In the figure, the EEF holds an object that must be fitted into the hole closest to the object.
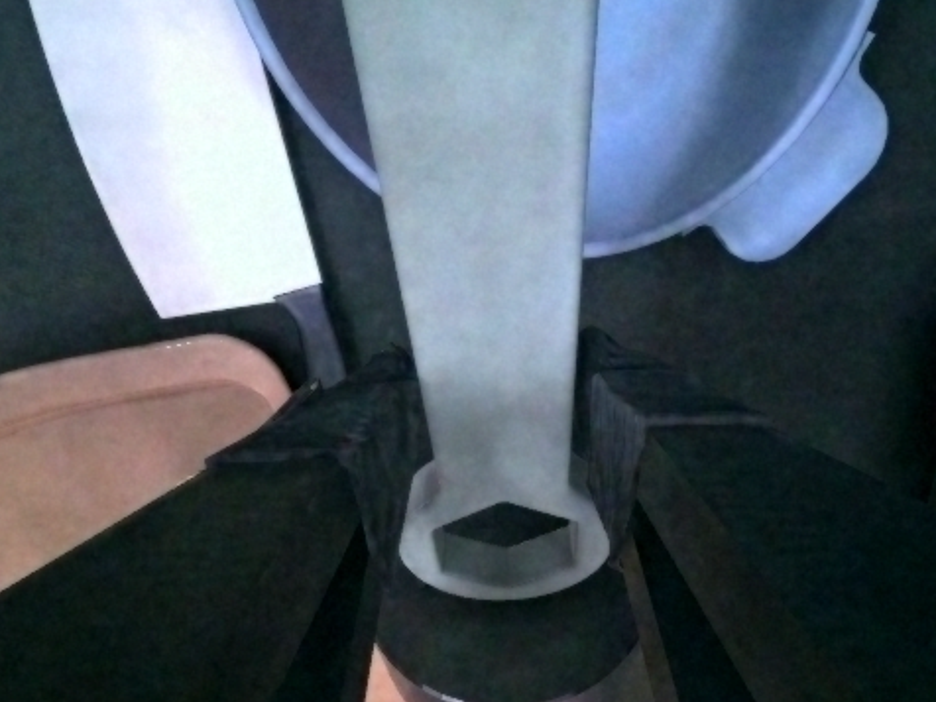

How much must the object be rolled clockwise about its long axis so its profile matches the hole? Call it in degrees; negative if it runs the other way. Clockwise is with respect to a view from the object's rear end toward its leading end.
-2
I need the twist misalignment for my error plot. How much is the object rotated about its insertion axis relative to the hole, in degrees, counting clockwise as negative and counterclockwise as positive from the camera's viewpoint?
-2°
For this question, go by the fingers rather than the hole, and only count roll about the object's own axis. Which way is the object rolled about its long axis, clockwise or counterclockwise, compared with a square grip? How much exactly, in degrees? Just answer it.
0°
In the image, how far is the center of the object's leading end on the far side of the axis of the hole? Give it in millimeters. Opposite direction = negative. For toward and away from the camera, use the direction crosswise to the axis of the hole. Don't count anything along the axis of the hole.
-8.4
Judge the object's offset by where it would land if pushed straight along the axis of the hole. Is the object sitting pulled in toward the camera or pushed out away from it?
Pulled in toward the camera, 8.4 mm.
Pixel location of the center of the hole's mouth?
[507, 552]
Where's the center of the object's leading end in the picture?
[509, 579]
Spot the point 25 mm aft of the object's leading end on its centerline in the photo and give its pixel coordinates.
[504, 506]
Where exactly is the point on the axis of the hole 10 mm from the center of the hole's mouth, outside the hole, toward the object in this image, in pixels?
[505, 526]
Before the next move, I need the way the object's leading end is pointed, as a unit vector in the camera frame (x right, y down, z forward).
[0.03, 0.70, 0.71]
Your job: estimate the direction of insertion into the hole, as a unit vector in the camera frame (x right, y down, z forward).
[0.02, 0.70, 0.71]
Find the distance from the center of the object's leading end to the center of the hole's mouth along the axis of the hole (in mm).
3.5
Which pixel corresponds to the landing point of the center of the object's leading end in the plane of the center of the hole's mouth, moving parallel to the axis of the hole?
[510, 588]
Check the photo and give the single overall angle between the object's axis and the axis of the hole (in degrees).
0
